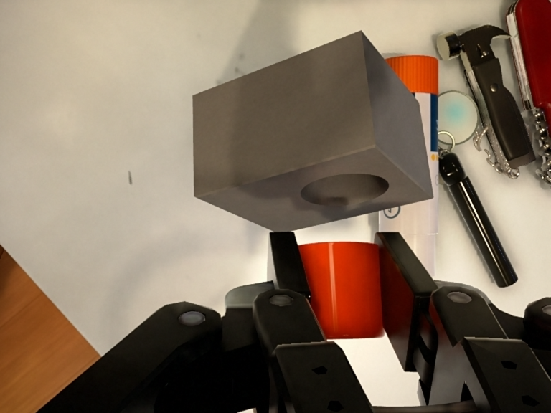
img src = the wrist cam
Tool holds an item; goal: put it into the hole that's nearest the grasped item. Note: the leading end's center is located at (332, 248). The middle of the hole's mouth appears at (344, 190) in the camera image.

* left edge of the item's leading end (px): (284, 250)
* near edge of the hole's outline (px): (343, 174)
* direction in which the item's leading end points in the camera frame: [-0.03, -0.98, 0.21]
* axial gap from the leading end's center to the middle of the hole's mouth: 22 mm
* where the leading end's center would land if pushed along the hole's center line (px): (325, 176)
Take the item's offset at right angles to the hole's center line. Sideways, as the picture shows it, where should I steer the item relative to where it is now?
Further right
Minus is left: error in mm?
-5 mm
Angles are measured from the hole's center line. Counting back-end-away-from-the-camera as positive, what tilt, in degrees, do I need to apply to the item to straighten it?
-7 degrees
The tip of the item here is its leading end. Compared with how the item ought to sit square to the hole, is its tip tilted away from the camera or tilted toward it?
Toward it
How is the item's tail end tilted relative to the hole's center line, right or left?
left
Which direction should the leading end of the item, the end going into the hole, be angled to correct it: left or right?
left
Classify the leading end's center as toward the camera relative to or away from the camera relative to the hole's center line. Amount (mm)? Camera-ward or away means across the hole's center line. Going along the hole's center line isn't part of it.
toward, 14 mm
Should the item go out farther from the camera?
Yes
